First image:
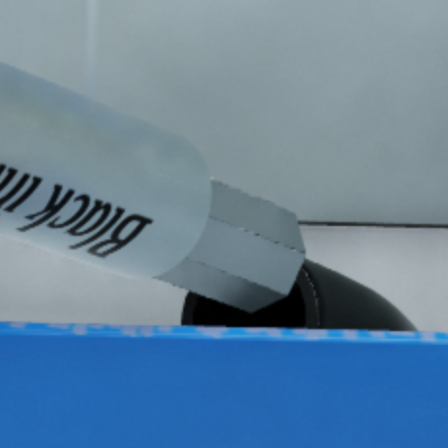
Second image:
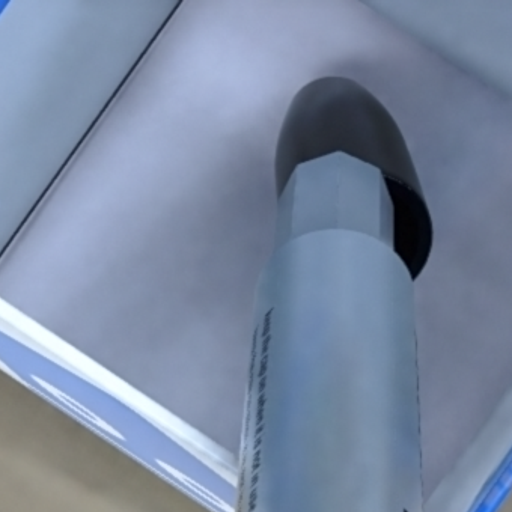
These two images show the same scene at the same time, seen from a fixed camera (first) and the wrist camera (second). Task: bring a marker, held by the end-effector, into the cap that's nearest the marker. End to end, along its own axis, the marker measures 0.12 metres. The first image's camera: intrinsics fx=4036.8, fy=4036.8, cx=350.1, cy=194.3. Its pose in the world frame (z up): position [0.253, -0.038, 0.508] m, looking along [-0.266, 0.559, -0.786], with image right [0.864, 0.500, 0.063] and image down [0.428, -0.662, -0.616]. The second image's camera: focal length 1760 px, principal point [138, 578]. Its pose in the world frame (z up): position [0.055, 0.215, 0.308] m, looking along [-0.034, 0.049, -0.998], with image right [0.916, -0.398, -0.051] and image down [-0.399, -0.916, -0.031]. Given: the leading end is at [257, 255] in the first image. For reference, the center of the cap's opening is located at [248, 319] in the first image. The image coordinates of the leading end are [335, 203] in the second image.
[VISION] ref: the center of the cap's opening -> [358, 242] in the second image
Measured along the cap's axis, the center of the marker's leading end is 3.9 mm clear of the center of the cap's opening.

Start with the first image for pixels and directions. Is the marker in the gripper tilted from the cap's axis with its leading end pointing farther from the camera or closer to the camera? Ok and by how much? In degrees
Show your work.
Leading end at [257, 255]
50 mm back along its center line: [49, 177]
If it were straight, that would be at [85, 184]
The difference has a component of 37.2 px farther from the camera
At about 6.58 px/mm, that's 37.2 / 6.58 = 5.7 mm
Its rear end leans asin(5.7 / 50) = 7° that way, so its leading end points closer to the camera
Final answer: 7° closer
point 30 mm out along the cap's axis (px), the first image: [149, 281]
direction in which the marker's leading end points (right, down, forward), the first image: [0.52, 0.21, 0.83]
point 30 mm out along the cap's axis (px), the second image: [379, 339]
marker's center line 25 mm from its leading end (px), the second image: [332, 293]
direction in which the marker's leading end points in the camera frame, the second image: [0.10, -0.64, 0.76]
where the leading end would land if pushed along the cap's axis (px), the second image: [333, 192]
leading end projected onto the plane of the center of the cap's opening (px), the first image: [269, 260]
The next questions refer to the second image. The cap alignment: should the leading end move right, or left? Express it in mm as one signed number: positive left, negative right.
-2.1
